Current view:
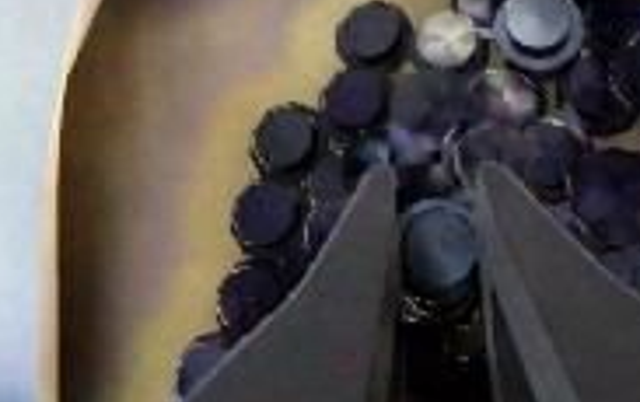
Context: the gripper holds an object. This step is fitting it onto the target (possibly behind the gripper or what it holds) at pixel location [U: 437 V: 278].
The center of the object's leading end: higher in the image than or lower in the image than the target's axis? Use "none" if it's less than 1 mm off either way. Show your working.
Leading end at (438, 250), target at (437, 278)
Gap along the axis ≈ 6.0 mm
Pushed straight on, it lands at (443, 257)
Its miss has a component of 20.5 px toward the top of the picture
Scale that way ≈ 7.71 px/mm
Offset = 20.5 / 7.71 = 2.7 mm
Answer: higher
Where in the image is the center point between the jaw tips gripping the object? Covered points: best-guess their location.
(437, 203)
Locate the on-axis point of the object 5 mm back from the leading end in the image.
(439, 247)
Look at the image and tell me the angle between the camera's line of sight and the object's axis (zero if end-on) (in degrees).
5
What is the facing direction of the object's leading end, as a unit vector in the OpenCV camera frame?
[0.05, 0.38, 0.92]
